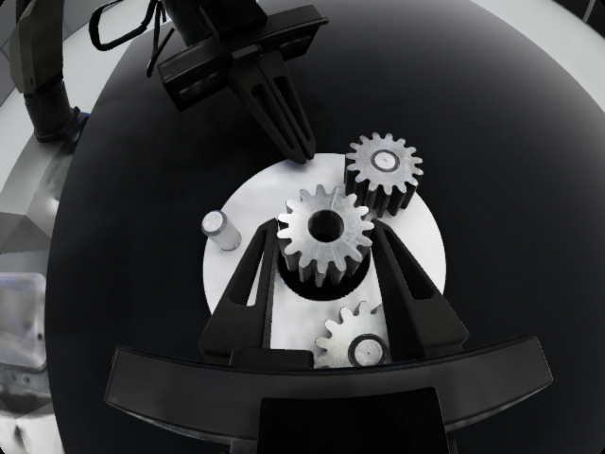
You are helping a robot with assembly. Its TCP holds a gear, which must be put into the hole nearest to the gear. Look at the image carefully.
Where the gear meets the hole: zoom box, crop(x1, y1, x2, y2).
crop(210, 140, 400, 330)
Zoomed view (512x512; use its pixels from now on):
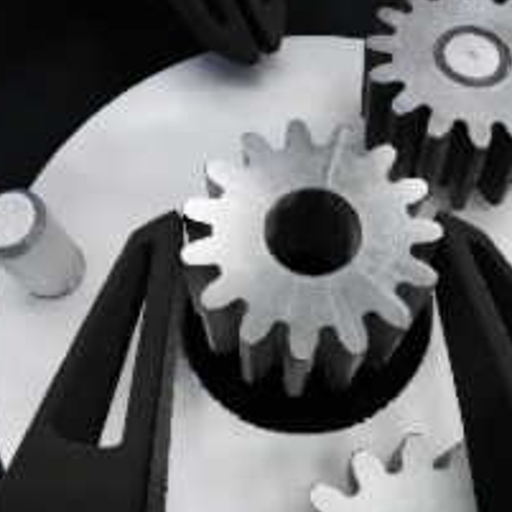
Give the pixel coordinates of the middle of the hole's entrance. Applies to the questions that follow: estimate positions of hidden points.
[304, 306]
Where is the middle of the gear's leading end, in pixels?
[303, 288]
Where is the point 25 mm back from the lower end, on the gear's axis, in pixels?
[312, 233]
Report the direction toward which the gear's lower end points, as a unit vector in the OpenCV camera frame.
[0.02, 0.42, 0.91]
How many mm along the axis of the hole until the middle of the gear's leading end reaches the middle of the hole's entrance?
3.7 mm
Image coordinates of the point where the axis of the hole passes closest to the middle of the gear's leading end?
[303, 300]
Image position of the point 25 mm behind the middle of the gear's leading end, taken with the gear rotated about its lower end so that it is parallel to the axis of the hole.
[298, 234]
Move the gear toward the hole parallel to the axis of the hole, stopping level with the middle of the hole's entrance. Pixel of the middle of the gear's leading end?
[304, 294]
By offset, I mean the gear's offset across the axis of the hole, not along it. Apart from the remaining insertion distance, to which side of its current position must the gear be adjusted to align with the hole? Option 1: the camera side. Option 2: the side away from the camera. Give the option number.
1
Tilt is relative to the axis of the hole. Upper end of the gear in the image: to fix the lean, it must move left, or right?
left
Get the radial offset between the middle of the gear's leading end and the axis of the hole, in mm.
2.5 mm
